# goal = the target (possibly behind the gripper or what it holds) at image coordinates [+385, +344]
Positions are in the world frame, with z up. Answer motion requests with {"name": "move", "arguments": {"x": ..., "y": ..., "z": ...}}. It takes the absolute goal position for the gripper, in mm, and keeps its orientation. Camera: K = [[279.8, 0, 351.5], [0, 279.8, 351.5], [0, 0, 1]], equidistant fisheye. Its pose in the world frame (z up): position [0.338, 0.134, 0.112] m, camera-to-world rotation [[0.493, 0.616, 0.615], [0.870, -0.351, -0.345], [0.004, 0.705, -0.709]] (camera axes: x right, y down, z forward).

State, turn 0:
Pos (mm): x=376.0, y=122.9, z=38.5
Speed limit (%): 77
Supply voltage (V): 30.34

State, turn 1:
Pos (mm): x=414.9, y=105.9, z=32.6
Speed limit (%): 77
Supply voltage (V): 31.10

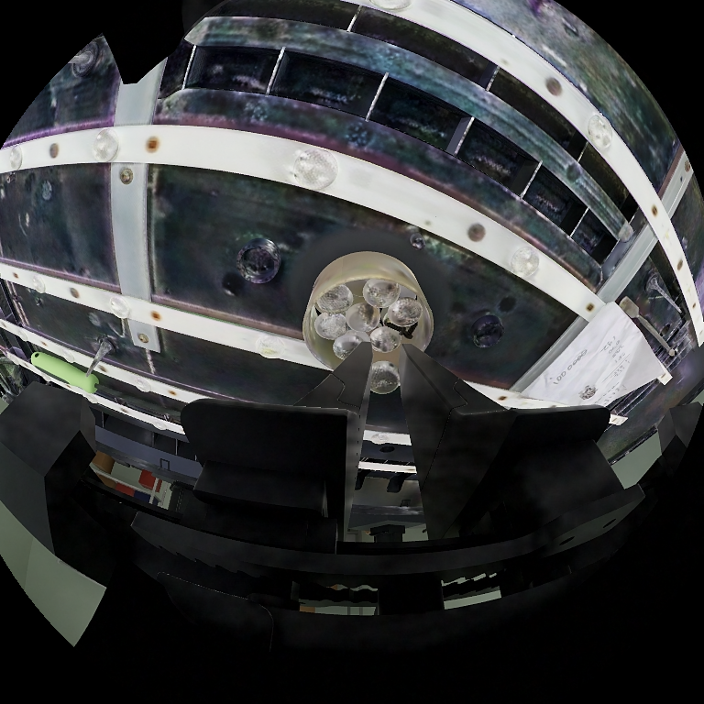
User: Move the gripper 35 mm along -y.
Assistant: {"name": "move", "arguments": {"x": 414.9, "y": 70.9, "z": 32.6}}
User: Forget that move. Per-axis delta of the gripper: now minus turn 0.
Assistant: x=38.9, y=-17.0, z=-5.9
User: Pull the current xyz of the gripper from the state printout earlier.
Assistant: x=414.9, y=105.9, z=32.6
